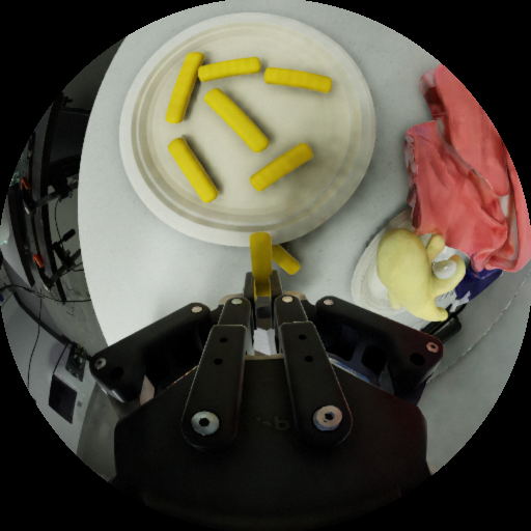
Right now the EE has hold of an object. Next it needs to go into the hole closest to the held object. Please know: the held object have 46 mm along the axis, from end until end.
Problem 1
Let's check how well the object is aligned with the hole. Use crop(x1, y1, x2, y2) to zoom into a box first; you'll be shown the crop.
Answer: crop(210, 250, 320, 360)
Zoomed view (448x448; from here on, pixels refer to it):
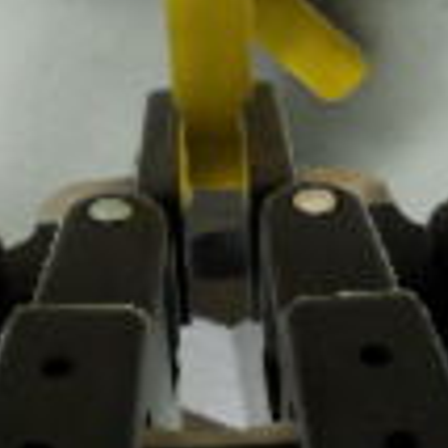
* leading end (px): (217, 178)
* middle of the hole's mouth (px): (224, 253)
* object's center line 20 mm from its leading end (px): (212, 85)
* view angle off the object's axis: 46 deg
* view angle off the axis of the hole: 41 deg
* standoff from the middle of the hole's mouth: 12.1 mm
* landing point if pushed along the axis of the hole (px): (224, 226)
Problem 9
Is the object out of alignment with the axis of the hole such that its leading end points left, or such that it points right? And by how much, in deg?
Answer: 4 deg left
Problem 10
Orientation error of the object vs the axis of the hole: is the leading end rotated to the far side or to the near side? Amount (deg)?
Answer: 1 deg to the far side
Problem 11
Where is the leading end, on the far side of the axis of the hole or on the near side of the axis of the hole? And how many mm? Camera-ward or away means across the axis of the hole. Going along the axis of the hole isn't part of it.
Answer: 6.6 mm to the far side
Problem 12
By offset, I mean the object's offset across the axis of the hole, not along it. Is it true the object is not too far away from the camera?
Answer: No
